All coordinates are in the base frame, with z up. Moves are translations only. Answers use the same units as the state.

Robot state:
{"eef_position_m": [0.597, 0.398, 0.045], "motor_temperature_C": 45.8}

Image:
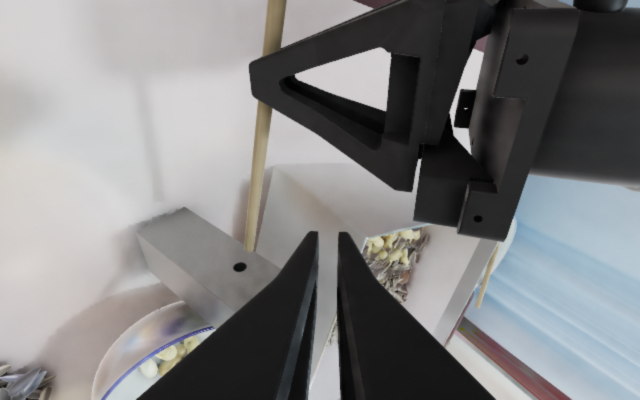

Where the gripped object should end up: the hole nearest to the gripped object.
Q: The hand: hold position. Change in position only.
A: [0.000, 0.000, 0.000]
